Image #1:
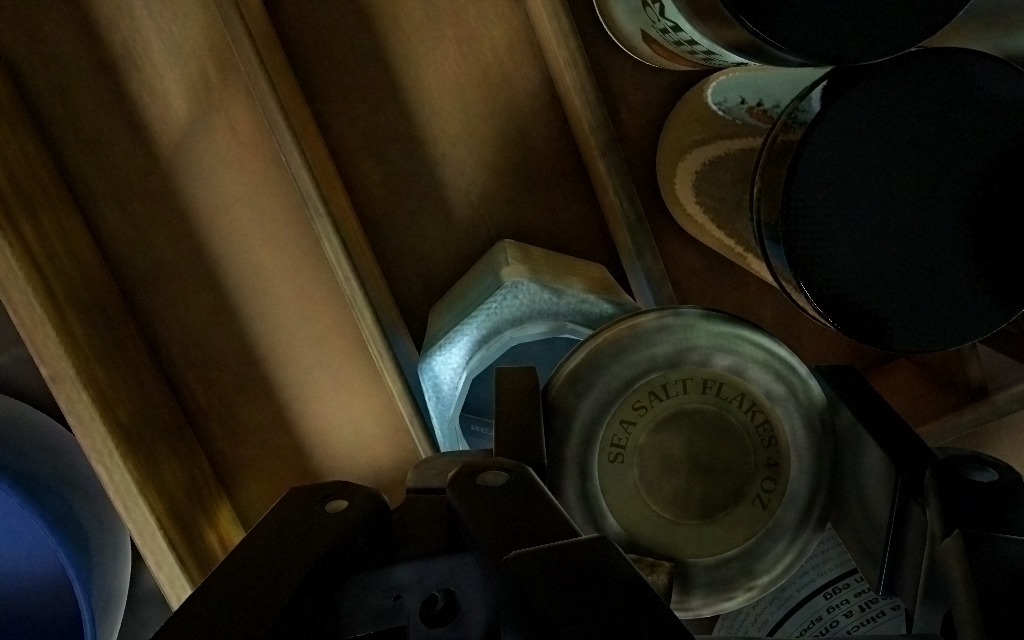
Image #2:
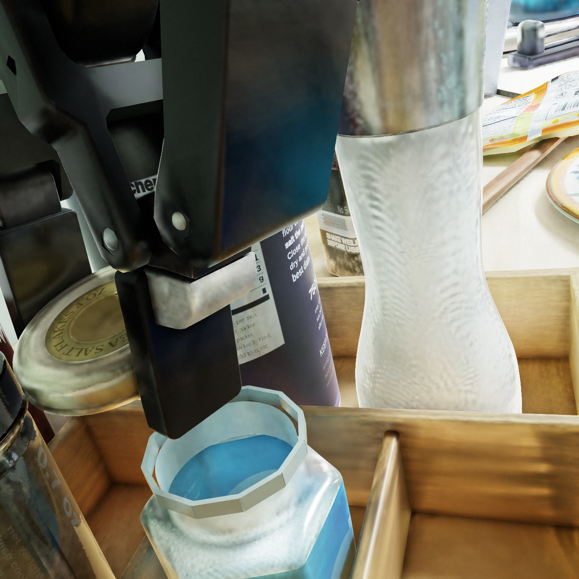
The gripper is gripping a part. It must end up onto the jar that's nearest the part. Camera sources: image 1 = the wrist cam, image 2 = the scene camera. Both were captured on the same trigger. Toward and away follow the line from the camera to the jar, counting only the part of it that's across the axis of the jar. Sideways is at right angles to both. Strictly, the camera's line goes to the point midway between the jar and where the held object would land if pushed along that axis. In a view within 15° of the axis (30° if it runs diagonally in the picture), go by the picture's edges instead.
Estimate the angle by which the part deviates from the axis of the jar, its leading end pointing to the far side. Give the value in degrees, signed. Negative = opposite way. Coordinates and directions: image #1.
+8.8

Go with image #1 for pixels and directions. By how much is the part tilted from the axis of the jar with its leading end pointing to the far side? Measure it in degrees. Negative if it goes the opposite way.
+8.8
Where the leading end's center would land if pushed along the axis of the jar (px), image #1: [640, 398]
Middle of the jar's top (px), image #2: [223, 438]
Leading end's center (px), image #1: [678, 458]
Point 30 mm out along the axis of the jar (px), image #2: [190, 341]
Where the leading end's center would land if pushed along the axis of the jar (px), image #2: [163, 435]
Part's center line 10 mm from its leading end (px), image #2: [105, 303]
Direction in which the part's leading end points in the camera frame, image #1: [-0.04, -0.08, 1.00]
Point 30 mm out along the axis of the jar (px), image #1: [577, 496]
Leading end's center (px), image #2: [124, 335]
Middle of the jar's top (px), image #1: [557, 433]
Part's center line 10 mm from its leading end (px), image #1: [691, 472]

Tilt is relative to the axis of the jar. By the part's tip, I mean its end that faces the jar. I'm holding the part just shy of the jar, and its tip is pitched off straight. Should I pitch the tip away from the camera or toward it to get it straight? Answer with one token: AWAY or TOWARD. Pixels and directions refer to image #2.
TOWARD

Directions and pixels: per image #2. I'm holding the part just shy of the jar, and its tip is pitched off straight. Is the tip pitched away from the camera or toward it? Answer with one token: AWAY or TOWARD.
AWAY
